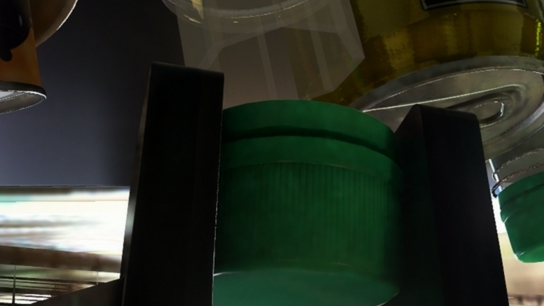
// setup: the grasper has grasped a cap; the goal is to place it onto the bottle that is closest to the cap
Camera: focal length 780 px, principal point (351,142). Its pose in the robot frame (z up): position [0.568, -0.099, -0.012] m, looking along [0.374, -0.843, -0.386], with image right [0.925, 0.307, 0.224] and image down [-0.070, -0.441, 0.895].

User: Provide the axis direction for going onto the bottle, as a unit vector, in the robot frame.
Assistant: [0.00, 0.00, -1.00]
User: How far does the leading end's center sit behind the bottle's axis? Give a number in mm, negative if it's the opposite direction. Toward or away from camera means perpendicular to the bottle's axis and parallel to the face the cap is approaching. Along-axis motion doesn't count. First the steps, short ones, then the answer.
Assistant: Leading end at (294,146), bottle at (278,69)
Gap along the axis ≈ 7.8 mm
Pushed straight on, it lands at (282,90)
Its miss has a component of 21.5 px away from the viewer
Scale that way ≈ 3.94 px/mm
Offset = 21.5 / 3.94 = 5.5 mm
Answer: 5.5
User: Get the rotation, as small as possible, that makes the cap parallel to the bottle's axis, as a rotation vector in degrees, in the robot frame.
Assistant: [-3, 12, 0]
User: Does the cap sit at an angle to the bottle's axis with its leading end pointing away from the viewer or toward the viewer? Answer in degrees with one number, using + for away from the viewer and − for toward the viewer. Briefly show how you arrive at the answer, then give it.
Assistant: Leading end at (294,146)
10 mm back along its center line: (292,226)
If it were straight, that would be at (311,224)
The difference has a component of 0.7 px toward the viewer
At about 2.64 px/mm, that's 0.7 / 2.64 = 0.3 mm
Its back end leans asin(0.3 / 10) = 2° that way, so its leading end points away from the viewer
Answer: 2
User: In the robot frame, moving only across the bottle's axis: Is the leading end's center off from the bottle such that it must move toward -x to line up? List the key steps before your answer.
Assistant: Move to the right ≈ 0.1 mm, along [0.94, 0.33, 0.00]
Move away from the viewer ≈ -5.5 mm, along [0.33, -0.94, 0.00]
x: 0.1 × 0.94 + -5.5 × 0.33 = -1.7 mm
Answer: Yes
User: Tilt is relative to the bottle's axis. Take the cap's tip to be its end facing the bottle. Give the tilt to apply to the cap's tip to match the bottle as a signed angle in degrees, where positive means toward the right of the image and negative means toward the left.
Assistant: -12°
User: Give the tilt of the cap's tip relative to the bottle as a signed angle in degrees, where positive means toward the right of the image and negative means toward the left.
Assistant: +12°
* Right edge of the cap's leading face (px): (398,145)
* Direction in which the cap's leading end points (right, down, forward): [-0.01, -0.91, 0.42]
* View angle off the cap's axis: 66°
